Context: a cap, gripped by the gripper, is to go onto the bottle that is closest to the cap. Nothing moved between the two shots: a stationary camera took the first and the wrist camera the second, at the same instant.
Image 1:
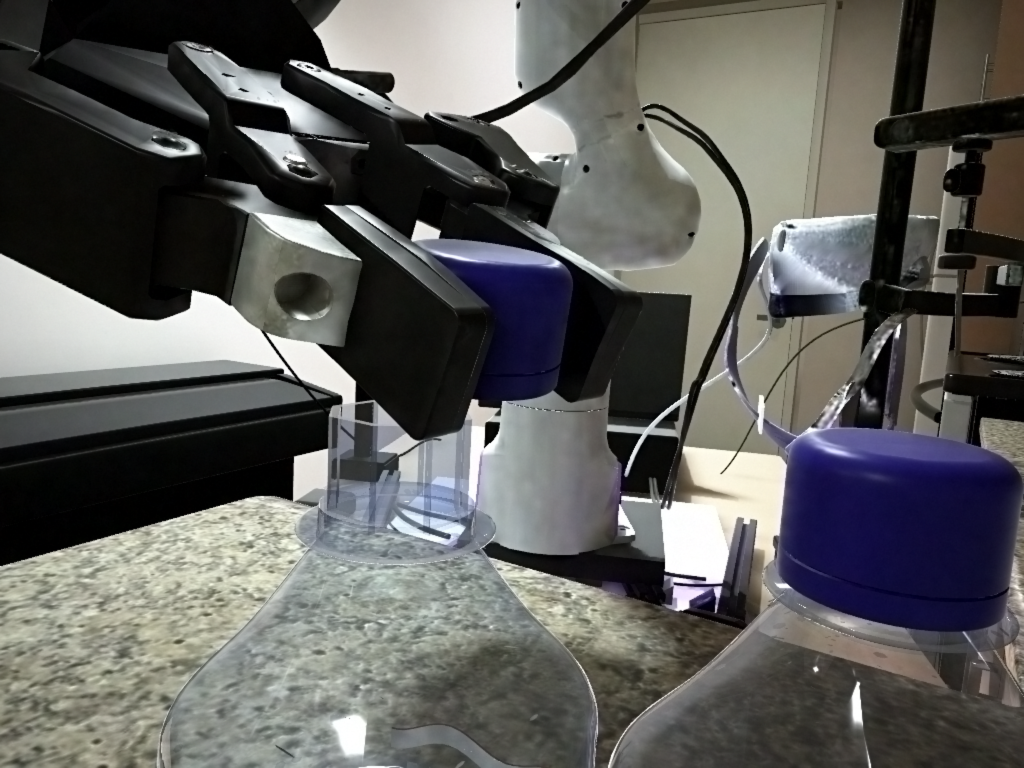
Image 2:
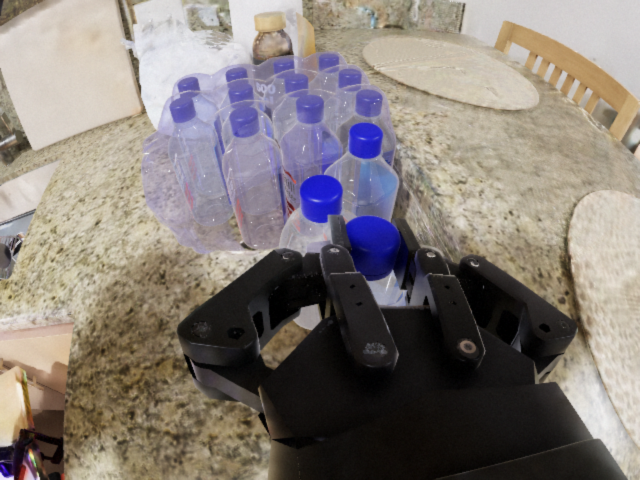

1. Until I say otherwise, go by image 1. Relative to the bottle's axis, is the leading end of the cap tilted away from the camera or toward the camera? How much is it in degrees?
9° away

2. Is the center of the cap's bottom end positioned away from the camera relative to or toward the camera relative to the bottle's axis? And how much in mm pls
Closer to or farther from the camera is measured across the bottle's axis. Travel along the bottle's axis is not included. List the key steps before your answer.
Image 1: leading end at (471, 372), bottle at (401, 412)
Image 2: leading end at (366, 260), bottle at (388, 271)
Let g be the gap along the axis, d the offset away from image 1's camera, and s the offset to the right in image 1
s ≈ 11.3 mm
In image 1 it looks 7.1 mm out along the axis: 0.98 g + 0.18 d - 0.01 s = 7.1
In image 2 it looks 2.5 mm out along the axis: 0.57 g - 0.78 d + 0.28 s = 2.5
Solving: g = 6.4 mm, d = 5.5 mm
=> 5.5 mm away

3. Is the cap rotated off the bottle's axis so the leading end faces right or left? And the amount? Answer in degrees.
4° left
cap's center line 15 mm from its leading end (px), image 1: (482, 285)
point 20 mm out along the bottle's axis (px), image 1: (405, 288)
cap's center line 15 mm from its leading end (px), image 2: (371, 239)
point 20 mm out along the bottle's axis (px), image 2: (394, 249)
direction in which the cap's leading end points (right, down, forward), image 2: [-0.05, 0.74, 0.67]
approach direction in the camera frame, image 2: [0.01, 0.62, 0.78]
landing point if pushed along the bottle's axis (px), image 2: (365, 267)
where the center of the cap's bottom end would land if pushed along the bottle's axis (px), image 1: (469, 408)

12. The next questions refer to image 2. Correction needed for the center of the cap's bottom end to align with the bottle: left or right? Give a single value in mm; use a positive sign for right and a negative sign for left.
+12.5
